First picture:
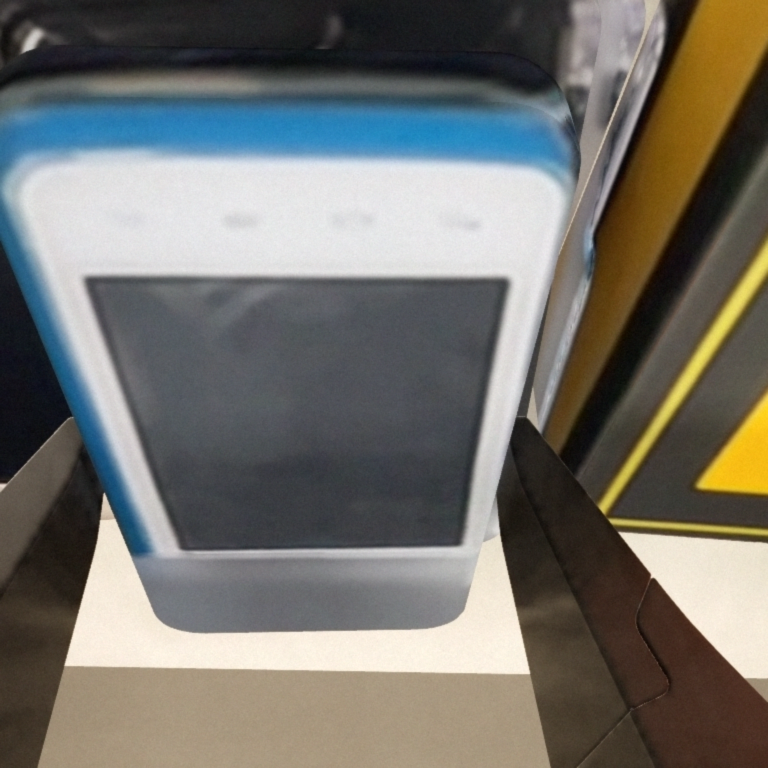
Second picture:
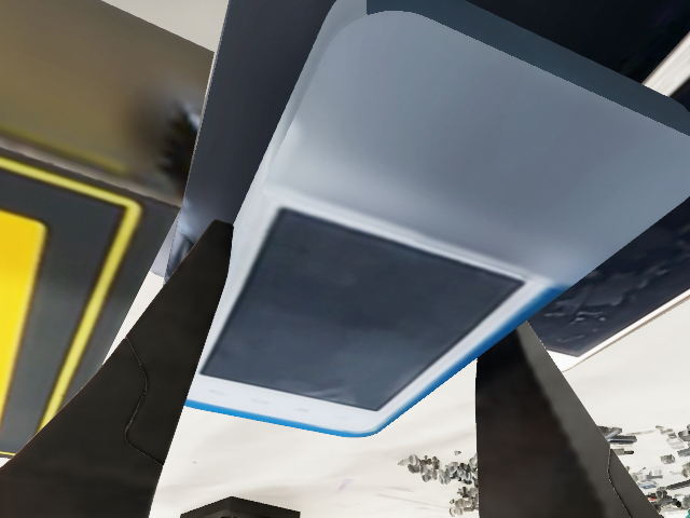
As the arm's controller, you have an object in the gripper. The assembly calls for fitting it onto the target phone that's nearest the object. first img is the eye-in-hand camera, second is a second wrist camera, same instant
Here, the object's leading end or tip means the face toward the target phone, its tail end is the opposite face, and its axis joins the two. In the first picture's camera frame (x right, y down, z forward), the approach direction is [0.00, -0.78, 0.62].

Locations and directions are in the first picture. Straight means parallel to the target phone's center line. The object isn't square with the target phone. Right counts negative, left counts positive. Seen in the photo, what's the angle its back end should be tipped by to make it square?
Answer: 2.2°
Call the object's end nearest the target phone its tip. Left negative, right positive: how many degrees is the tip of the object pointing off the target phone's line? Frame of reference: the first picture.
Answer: -2.2°
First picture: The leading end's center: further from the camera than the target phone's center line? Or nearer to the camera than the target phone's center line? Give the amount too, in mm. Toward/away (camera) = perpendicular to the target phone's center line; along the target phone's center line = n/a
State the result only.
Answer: Nearer, 9.1 mm
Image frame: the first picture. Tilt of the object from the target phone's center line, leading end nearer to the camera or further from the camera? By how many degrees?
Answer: Further, 0.2°
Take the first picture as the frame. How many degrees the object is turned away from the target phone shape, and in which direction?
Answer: 3.1° clockwise
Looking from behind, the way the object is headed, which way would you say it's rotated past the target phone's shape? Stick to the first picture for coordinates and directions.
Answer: Clockwise.
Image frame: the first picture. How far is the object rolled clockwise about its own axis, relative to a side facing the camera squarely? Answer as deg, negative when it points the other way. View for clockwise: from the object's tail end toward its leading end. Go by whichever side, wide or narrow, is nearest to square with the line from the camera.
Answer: -3.1
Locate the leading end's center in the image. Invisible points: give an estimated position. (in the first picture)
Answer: (302, 411)
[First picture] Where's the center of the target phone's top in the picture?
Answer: (326, 362)
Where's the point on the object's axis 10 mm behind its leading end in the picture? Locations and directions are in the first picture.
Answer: (300, 465)
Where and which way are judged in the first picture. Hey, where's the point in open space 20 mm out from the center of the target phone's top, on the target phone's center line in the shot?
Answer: (320, 456)
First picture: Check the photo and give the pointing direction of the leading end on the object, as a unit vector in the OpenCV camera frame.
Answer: [-0.03, -0.78, 0.62]
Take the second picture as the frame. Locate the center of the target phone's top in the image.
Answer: (368, 187)
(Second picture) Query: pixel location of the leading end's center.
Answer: (364, 277)
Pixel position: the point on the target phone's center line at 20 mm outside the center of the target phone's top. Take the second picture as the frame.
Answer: (372, 258)
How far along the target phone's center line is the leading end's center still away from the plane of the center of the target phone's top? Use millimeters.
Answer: 17.7 mm
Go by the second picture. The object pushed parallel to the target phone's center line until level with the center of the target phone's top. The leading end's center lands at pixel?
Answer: (362, 215)
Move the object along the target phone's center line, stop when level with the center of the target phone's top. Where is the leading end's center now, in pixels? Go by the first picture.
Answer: (309, 327)
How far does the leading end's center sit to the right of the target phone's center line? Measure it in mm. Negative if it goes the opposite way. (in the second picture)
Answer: -1.7
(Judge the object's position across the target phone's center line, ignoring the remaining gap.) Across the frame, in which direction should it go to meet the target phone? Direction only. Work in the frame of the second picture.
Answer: right
